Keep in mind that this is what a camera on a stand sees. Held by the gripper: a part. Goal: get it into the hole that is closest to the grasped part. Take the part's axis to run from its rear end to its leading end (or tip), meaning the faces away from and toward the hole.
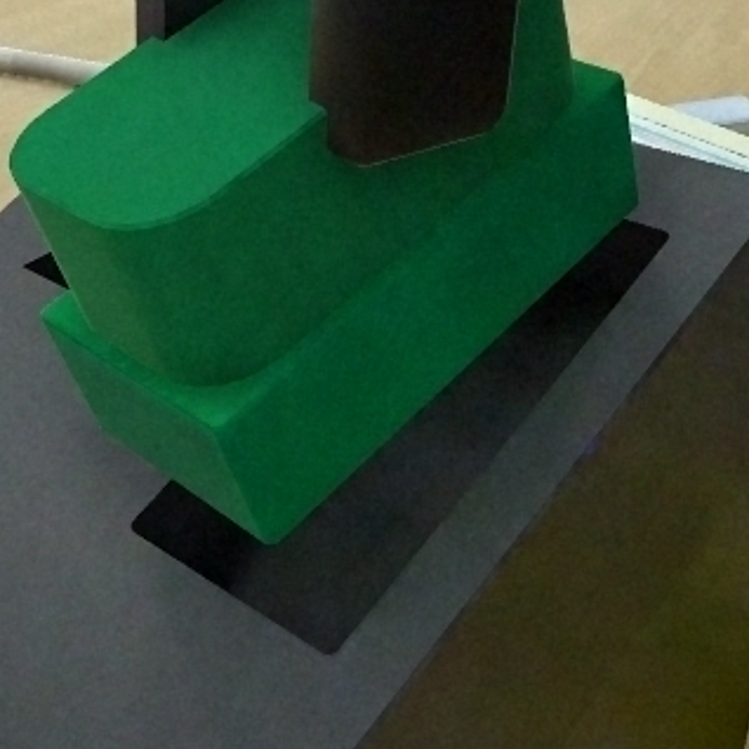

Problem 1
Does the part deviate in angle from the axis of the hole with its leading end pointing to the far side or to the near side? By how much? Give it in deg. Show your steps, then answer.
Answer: Leading end at (375, 311)
30 mm back along its center line: (309, 103)
If it were straight, that would be at (282, 119)
The difference has a component of 3.8 px to the far side
At about 5.45 px/mm, that's 3.8 / 5.45 = 0.7 mm
Its rear end leans asin(0.7 / 30) = 1° that way, so its leading end points to the near side
So: 1° to the near side
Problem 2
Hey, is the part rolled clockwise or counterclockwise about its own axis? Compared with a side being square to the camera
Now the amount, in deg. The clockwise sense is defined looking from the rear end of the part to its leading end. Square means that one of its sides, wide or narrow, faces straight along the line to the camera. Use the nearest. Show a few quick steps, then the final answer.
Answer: Across its leading end, its midline runs from (178, 483) to (543, 163)
Square to the camera, that would run from (122, 391) to (629, 230)
So it's rolled about 34° counterclockwise
So: 34° counterclockwise
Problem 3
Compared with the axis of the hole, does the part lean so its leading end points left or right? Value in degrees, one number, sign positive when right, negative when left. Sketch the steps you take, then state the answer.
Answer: Leading end at (375, 311)
30 mm back along its center line: (309, 103)
If it were straight, that would be at (282, 119)
The difference has a component of 31.1 px right
At about 9.64 px/mm, that's 31.1 / 9.64 = 3.2 mm
Its rear end leans asin(3.2 / 30) = 6° that way, so its leading end points left
So: -6
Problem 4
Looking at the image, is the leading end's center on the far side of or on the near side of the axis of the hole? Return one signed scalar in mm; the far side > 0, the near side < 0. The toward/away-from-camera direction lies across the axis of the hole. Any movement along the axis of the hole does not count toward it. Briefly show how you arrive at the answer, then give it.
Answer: Leading end at (375, 311), hole at (402, 379)
Gap along the axis ≈ 9.6 mm
Pushed straight in, it lands at (400, 363)
Its miss has a component of 15.8 px to the far side
Scale that way ≈ 5.81 px/mm
Offset = 15.8 / 5.81 = 2.7 mm
So: 2.7
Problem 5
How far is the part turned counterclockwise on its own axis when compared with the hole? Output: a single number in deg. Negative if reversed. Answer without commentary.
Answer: -3
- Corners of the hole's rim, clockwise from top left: (456, 167), (674, 233), (330, 659), (126, 527)
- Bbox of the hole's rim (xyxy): [126, 167, 674, 659]
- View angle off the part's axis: 49°
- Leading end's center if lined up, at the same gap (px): (377, 327)
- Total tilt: 6°
